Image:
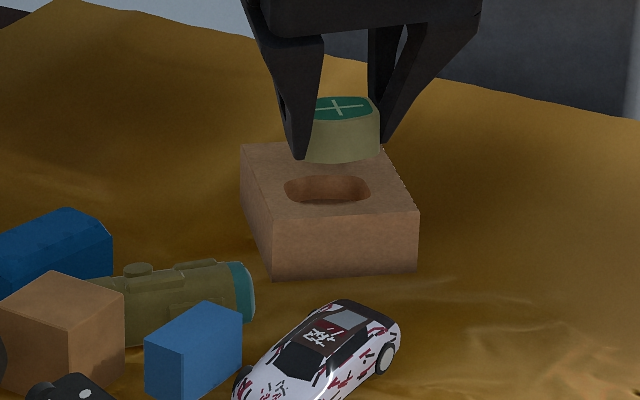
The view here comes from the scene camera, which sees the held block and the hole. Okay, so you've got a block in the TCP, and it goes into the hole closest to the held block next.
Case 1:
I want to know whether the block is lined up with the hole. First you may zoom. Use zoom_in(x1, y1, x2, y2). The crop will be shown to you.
zoom_in(220, 50, 420, 250)
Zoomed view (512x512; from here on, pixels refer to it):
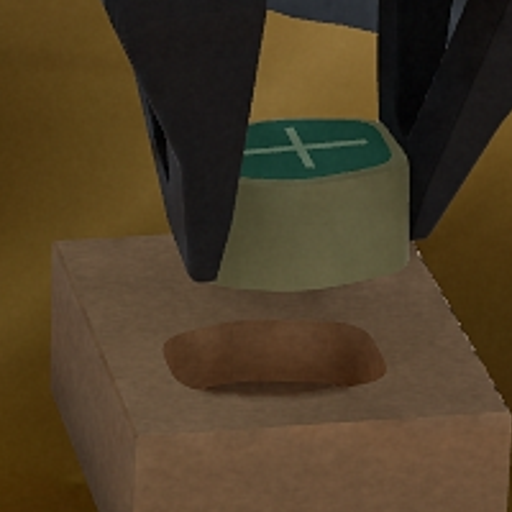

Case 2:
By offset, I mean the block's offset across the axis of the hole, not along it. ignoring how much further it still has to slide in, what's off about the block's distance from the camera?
it's too far

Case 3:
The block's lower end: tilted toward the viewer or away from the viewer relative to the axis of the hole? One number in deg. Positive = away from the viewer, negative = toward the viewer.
0

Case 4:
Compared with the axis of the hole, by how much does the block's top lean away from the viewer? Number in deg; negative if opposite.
0
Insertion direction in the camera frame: [-0.03, 0.90, 0.44]
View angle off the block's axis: 65 deg
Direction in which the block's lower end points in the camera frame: [0.01, 0.90, 0.44]
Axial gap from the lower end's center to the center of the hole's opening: 15 mm
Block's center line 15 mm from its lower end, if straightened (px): (300, 156)
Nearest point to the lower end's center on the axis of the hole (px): (277, 260)
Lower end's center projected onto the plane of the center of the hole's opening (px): (293, 350)
